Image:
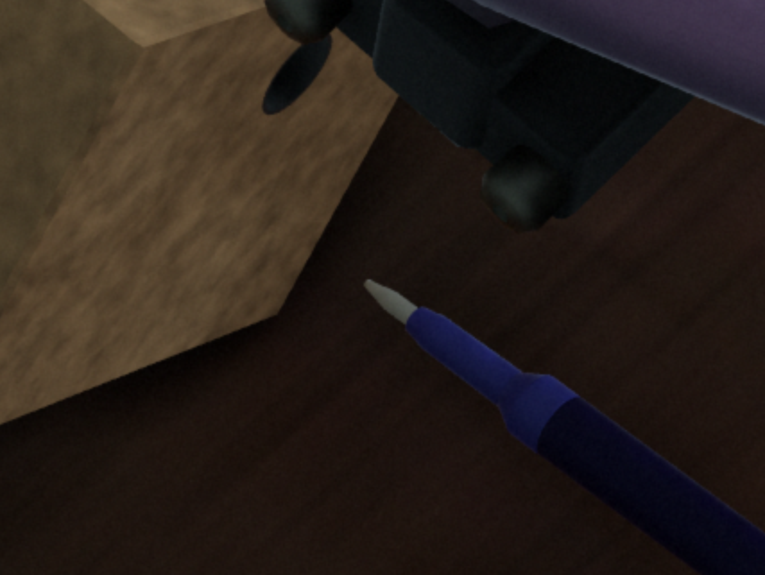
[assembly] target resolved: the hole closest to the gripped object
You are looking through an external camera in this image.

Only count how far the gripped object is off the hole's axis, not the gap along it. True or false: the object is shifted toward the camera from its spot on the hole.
True
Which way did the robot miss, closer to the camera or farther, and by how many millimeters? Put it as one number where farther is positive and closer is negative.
-1.6 mm
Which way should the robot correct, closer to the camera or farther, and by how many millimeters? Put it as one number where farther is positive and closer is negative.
+1.6 mm
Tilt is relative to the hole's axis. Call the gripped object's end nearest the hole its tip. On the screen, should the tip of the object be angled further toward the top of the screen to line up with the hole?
Yes
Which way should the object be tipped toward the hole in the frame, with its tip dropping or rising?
rising
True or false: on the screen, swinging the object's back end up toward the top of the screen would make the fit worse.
True
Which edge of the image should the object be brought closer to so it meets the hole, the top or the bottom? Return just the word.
top
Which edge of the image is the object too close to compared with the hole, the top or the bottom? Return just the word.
bottom
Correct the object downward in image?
No
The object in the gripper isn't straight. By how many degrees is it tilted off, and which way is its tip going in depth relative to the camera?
7°, tip away from the camera
